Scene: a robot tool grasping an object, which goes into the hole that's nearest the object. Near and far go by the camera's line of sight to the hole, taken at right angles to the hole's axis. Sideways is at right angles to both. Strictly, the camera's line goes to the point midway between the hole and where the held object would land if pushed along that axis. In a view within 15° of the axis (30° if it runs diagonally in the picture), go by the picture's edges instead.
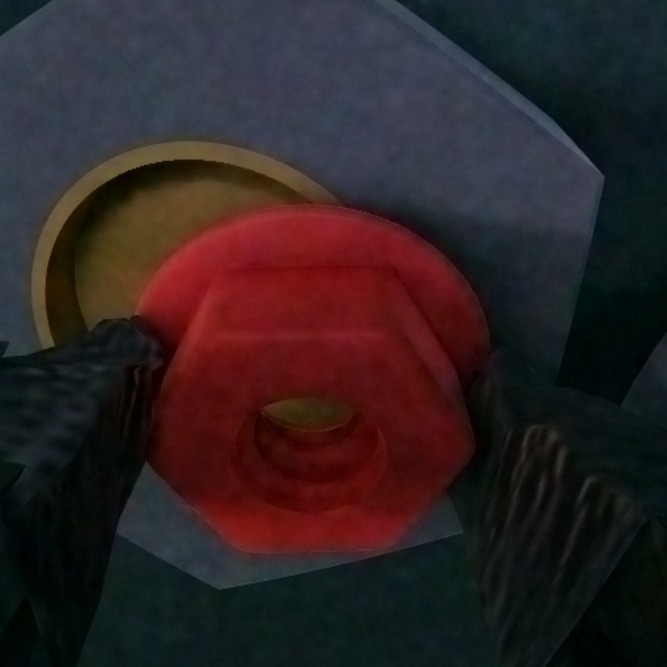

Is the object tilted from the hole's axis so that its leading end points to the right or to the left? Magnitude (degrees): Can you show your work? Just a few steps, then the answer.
Leading end at (309, 369)
10 mm back along its center line: (308, 438)
If it were straight, that would be at (293, 433)
The difference has a component of 15.6 px to the right
At about 11.91 px/mm, that's 15.6 / 11.91 = 1.3 mm
Its rear end leans asin(1.3 / 10) = 7° that way, so its leading end points to the left
So: 7 degrees left
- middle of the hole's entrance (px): (206, 335)
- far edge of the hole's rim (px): (165, 457)
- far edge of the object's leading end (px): (256, 488)
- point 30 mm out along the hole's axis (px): (100, 542)
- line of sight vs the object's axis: 35 degrees
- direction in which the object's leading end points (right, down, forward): [-0.05, -0.42, 0.91]
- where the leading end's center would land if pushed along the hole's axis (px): (316, 340)
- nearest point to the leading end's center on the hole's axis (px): (191, 362)
